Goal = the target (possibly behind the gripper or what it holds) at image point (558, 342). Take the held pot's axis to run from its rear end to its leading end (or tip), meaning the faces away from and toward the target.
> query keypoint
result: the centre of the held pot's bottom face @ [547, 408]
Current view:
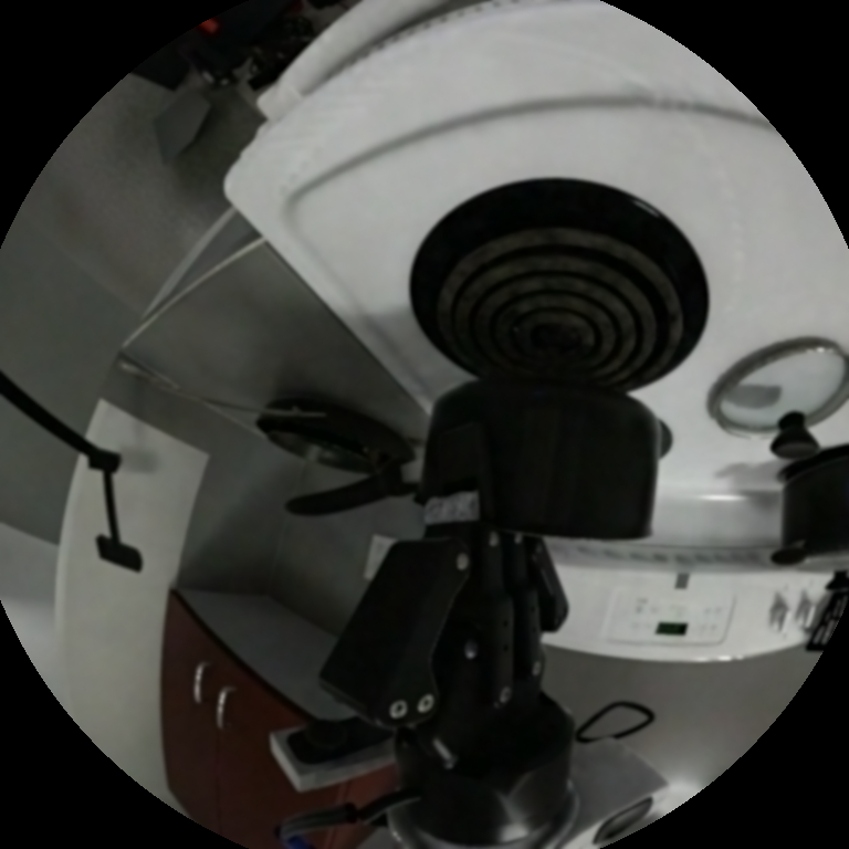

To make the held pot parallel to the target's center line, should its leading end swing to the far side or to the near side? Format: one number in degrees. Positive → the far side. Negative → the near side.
13

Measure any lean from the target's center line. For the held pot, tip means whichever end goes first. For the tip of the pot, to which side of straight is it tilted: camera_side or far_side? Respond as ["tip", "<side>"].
["tip", "camera_side"]

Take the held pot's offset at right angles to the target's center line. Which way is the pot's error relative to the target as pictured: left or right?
Left

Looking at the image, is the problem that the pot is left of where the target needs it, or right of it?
It's left of it.

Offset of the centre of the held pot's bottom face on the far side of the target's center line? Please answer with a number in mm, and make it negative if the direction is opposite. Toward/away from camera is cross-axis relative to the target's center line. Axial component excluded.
14.0

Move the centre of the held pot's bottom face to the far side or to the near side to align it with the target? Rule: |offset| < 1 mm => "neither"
near side
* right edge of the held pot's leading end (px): [645, 418]
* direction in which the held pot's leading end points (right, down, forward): [0.16, -0.98, 0.13]
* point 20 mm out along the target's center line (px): [557, 369]
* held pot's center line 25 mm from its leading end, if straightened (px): [543, 447]
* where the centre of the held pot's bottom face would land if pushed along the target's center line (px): [550, 355]
